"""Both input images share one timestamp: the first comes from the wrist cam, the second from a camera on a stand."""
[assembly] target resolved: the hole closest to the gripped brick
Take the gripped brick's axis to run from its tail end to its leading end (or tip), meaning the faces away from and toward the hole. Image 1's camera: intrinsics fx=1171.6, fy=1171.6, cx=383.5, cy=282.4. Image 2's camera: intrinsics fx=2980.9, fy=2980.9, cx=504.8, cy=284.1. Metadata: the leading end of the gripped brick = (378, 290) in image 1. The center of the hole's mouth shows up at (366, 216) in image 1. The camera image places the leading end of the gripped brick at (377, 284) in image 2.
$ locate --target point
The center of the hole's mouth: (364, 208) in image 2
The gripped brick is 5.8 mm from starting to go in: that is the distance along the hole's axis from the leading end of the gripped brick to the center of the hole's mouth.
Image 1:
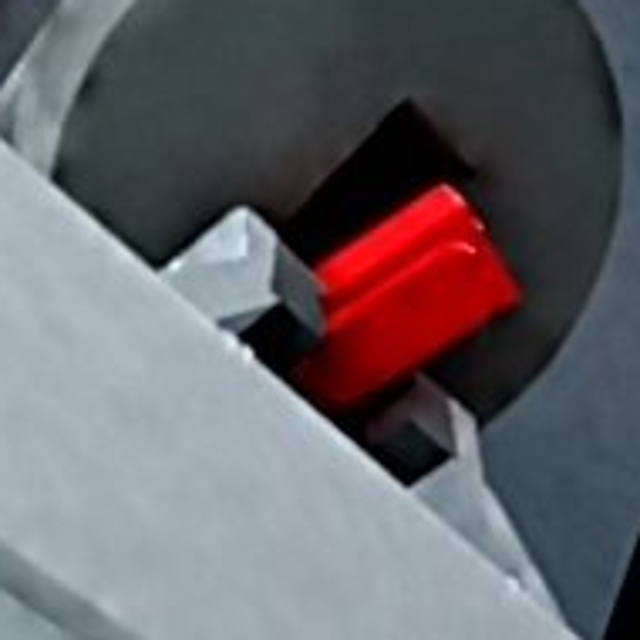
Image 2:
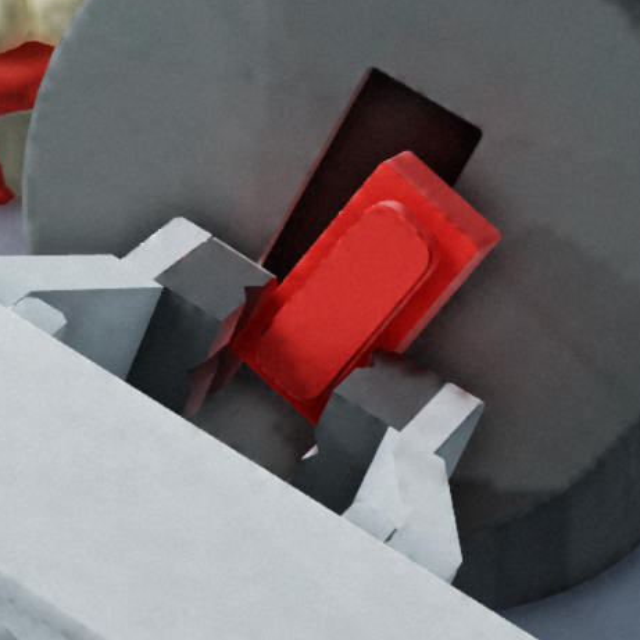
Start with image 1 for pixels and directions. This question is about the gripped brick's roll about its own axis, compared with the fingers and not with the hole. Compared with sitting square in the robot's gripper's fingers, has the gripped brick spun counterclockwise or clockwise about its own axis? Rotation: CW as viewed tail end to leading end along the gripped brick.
clockwise

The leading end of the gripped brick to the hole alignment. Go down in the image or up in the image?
up

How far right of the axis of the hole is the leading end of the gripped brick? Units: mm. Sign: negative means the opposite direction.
-0.6

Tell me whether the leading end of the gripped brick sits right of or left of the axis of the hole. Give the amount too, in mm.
0.6 mm left

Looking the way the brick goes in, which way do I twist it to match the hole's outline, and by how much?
Counterclockwise, 11°

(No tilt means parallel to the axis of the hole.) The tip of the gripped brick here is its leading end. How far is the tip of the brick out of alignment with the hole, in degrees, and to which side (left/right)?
10 degrees, right

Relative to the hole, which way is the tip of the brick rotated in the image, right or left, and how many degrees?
Right, 10 degrees

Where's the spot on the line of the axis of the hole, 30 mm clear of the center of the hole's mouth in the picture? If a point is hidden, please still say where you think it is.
(462, 288)

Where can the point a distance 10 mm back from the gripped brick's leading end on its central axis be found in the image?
(395, 316)

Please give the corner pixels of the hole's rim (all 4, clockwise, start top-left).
(408, 94), (477, 172), (325, 332), (248, 263)

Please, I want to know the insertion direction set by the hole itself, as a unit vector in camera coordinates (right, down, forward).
[-0.40, -0.34, 0.85]

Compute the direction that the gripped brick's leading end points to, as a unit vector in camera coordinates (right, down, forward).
[-0.23, -0.34, 0.91]

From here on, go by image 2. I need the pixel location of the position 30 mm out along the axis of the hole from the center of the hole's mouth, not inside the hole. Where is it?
(330, 237)

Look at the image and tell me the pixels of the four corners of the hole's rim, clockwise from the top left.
(369, 64), (484, 131), (359, 350), (245, 283)

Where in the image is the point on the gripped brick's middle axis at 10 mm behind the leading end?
(352, 298)

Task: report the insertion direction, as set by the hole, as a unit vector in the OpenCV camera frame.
[0.09, -0.14, 0.99]

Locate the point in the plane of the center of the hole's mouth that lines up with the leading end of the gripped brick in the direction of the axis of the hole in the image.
(383, 277)

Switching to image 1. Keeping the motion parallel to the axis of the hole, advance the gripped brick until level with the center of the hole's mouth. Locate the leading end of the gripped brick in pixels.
(362, 276)

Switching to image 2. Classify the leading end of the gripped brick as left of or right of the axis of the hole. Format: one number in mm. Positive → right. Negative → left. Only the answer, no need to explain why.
2.3

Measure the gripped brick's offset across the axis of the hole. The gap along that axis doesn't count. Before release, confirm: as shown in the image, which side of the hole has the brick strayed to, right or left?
Right
